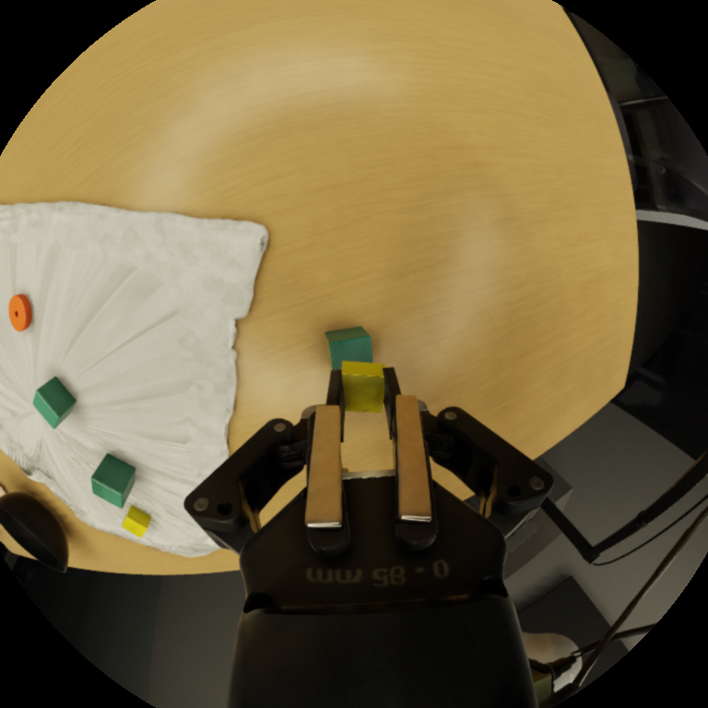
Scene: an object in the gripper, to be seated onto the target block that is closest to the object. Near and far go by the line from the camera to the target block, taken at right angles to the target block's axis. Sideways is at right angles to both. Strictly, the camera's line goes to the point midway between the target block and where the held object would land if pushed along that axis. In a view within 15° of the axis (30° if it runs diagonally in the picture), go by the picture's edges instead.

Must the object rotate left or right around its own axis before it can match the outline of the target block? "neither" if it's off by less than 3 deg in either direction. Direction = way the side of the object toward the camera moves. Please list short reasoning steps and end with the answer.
Across its leading end, its midline runs from [340, 378] to [382, 381]
Matched to the target block, that would run from [340, 382] to [382, 378]
So it's rolled about 10° right
Answer: Left

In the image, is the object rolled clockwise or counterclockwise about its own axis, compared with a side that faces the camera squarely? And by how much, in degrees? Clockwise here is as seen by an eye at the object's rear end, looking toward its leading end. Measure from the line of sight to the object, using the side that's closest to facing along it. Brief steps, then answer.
Across its leading end, its midline runs from [340, 378] to [382, 381]
Square to the camera, that would run from [340, 382] to [382, 378]
So it's rolled about 11° clockwise
Answer: Clockwise, 11 deg

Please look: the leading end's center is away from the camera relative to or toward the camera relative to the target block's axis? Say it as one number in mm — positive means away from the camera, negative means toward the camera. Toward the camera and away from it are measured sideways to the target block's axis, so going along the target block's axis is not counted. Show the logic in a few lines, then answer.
Leading end at [361, 380], target block at [352, 357]
Gap along the axis ≈ 26.8 mm
Pushed straight on, it lands at [352, 363]
Its miss has a component of 5.2 px away from the camera
Scale that way ≈ 1.3 px/mm
Offset = 5.2 / 1.3 = 4.0 mm
Answer: 4.0

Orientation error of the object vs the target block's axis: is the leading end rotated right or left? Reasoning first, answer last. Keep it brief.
Leading end at [361, 380]
10 mm back along its center line: [362, 389]
If it were straight, that would be at [365, 387]
The difference has a component of 3.8 px left
At about 1.72 px/mm, that's 3.8 / 1.72 = 2.2 mm
Its rear end leans asin(2.2 / 10) = 13° that way, so its leading end points right
Answer: Right

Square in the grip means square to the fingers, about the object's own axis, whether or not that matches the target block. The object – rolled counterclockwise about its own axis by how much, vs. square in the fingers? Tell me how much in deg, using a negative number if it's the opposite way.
-10

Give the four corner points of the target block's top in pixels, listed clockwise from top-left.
[328, 342], [371, 335], [374, 372], [334, 379]

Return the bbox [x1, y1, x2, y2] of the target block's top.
[328, 335, 374, 379]

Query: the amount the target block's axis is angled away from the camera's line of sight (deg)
24 deg

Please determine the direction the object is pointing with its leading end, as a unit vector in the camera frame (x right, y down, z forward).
[-0.03, -0.47, 0.88]
